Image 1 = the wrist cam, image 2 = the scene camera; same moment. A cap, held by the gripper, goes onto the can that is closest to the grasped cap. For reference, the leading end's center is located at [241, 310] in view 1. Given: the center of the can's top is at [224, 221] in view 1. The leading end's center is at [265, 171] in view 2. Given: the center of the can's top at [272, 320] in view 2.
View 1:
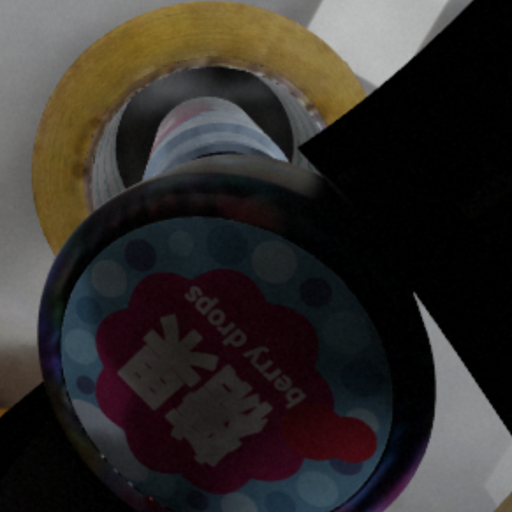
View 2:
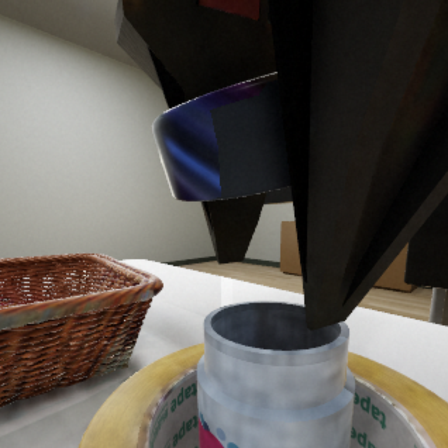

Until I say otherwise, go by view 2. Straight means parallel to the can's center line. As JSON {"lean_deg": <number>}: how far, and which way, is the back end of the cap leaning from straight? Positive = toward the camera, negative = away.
{"lean_deg": 18.5}

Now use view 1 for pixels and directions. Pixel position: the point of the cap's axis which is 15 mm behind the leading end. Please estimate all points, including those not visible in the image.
[216, 370]

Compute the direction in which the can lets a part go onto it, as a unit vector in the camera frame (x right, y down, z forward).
[-0.10, -0.30, 0.95]

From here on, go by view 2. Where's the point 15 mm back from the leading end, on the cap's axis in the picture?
[254, 105]

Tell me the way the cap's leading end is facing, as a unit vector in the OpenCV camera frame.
[0.23, 0.87, 0.44]

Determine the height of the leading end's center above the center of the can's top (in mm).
40.8 mm

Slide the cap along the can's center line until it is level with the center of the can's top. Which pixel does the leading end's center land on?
[262, 321]

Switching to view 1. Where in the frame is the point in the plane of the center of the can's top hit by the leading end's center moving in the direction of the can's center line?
[219, 211]
